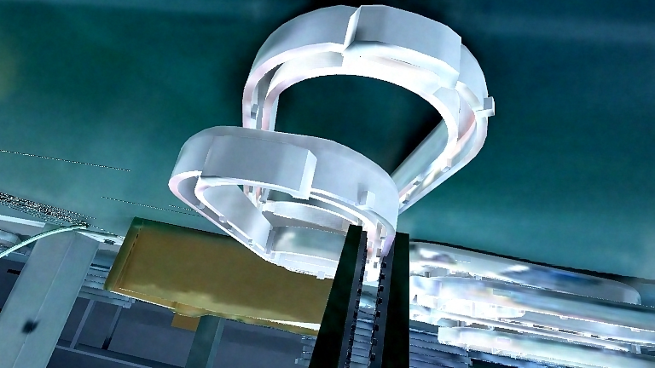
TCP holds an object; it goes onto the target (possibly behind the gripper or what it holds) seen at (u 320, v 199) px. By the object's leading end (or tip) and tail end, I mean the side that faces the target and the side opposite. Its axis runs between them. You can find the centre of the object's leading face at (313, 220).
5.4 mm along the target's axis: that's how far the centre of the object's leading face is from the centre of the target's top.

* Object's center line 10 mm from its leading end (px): (308, 242)
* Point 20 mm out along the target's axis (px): (310, 247)
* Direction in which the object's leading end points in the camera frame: [0.19, -0.92, 0.34]
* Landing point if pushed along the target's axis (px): (316, 208)
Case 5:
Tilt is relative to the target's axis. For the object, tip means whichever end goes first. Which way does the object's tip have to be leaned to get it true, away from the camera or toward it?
Away
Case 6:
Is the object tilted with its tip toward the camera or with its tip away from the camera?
It's tilted 3.6° with its tip toward the camera.
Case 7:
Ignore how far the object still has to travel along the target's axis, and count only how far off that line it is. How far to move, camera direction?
11.2 mm toward the camera.
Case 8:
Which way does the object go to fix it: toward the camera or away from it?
Toward the camera, 11.2 mm.
